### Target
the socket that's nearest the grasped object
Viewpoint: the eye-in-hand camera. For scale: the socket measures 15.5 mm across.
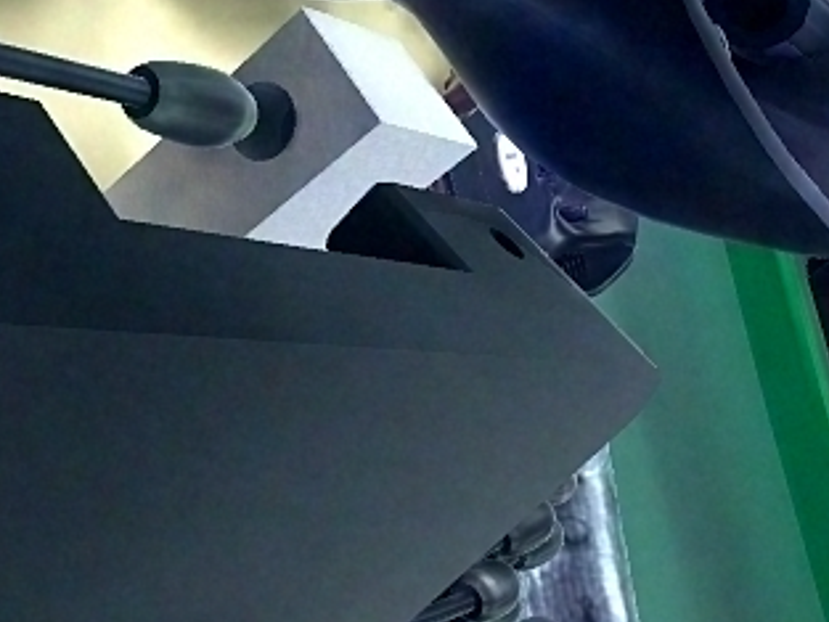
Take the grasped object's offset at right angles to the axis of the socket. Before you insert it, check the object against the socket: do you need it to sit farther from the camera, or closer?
Farther
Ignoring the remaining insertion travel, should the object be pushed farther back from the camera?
Yes.
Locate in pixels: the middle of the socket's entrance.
(261, 120)
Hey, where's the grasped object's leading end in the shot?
(236, 114)
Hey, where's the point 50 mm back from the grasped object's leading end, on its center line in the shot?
(46, 74)
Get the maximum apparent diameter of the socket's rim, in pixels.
80 px
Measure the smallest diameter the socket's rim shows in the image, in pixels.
67 px
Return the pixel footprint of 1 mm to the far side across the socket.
4.4
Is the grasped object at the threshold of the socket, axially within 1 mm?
No
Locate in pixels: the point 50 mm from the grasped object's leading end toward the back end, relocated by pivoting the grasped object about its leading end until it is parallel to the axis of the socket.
(49, 71)
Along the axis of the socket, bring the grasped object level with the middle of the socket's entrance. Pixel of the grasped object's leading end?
(278, 124)
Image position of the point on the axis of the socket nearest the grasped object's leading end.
(218, 111)
